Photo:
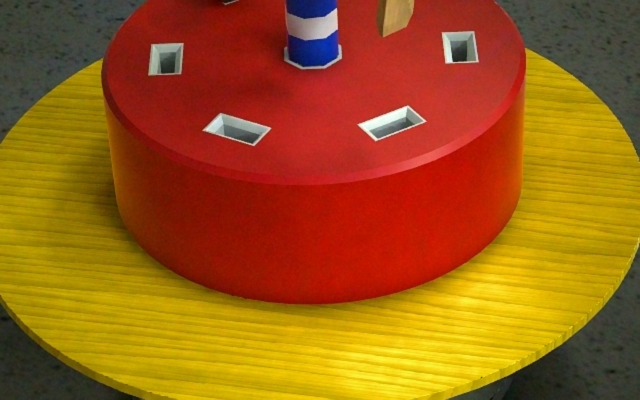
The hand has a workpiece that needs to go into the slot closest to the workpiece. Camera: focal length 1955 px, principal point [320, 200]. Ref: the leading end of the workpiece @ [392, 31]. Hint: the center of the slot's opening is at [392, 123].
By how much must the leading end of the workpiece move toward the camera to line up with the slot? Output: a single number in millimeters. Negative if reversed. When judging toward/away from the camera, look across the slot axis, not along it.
+0.4
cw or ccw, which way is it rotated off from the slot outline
ccw
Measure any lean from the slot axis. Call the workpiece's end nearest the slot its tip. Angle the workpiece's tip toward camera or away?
toward
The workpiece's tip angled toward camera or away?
away
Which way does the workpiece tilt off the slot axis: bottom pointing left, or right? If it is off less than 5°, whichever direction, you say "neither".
left
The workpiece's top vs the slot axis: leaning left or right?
right
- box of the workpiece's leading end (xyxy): [377, 24, 407, 38]
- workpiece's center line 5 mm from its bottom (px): [394, 13]
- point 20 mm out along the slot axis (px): [390, 50]
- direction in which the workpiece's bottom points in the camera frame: [-0.07, 0.76, 0.64]
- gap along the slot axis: 24.8 mm
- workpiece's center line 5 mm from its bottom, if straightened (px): [392, 12]
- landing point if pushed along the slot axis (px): [394, 122]
